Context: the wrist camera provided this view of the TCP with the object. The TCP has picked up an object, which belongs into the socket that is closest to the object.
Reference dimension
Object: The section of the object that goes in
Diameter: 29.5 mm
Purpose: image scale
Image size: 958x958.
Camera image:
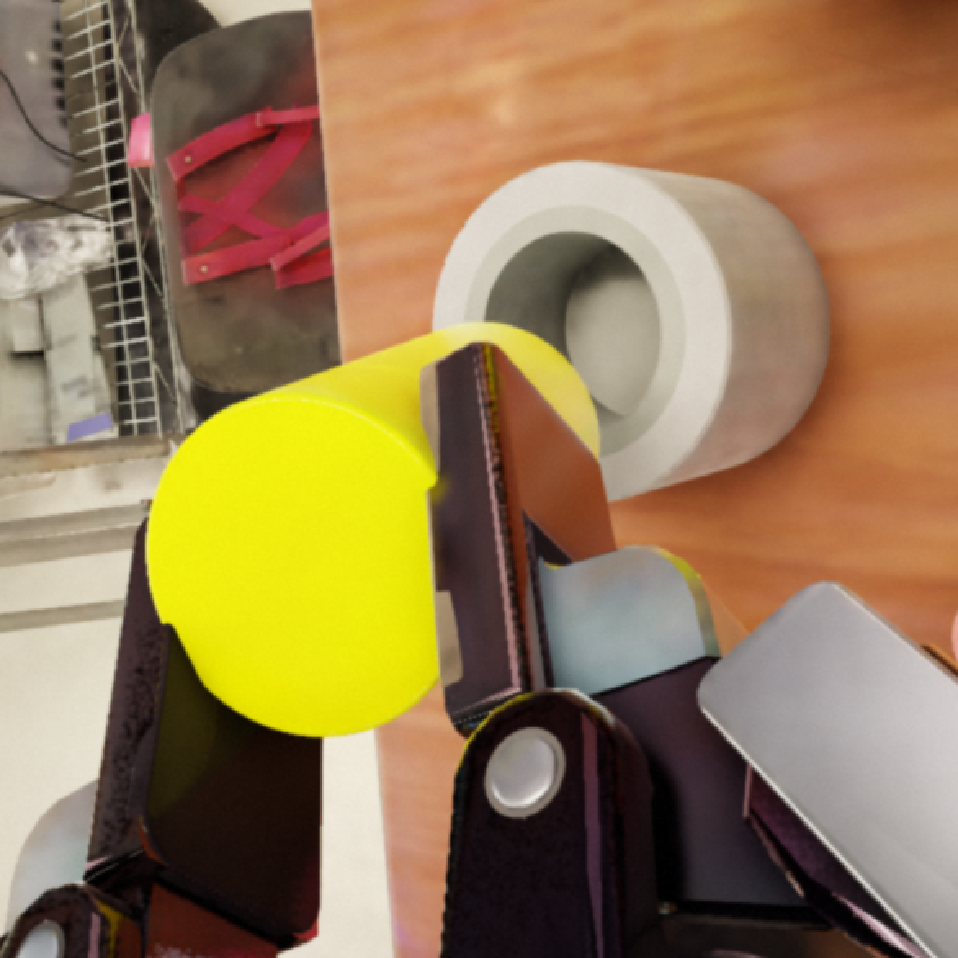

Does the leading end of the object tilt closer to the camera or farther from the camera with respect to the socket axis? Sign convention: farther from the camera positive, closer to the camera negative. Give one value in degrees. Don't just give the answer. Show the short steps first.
Leading end at (484, 437)
50 mm back along its center line: (334, 541)
If it were straight, that would be at (186, 490)
The difference has a component of 118.7 px closer to the camera
At about 7.67 px/mm, that's 118.7 / 7.67 = 15.5 mm
Its tail end leans asin(15.5 / 50) = 18° that way, so its leading end points farther from the camera
=> 18
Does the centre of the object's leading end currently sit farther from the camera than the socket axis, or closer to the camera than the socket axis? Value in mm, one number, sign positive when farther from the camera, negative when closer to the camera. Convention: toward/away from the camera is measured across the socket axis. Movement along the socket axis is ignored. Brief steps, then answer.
Leading end at (484, 437), socket at (567, 333)
Gap along the axis ≈ 32.5 mm
Pushed straight in, it lands at (610, 415)
Its miss has a component of 31.7 px closer to the camera
Scale that way ≈ 5.92 px/mm
Offset = 31.7 / 5.92 = 5.4 mm
=> -5.4
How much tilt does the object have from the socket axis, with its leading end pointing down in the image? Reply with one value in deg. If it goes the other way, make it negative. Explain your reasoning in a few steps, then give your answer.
Leading end at (484, 437)
50 mm back along its center line: (334, 541)
If it were straight, that would be at (186, 490)
The difference has a component of 61.8 px down in the image
At about 10.89 px/mm, that's 61.8 / 10.89 = 5.7 mm
Its tail end leans asin(5.7 / 50) = 7° that way, so its leading end points up in the image
=> -7
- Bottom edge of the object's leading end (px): (502, 551)
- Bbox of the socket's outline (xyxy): [483, 231, 660, 435]
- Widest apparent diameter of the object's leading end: 233 px
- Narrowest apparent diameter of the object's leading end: 220 px
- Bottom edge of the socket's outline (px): (580, 435)
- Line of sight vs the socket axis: 31 deg
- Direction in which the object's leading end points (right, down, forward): [0.33, -0.12, 0.94]
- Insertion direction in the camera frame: [0.62, -0.05, 0.78]
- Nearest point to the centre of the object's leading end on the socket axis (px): (438, 343)
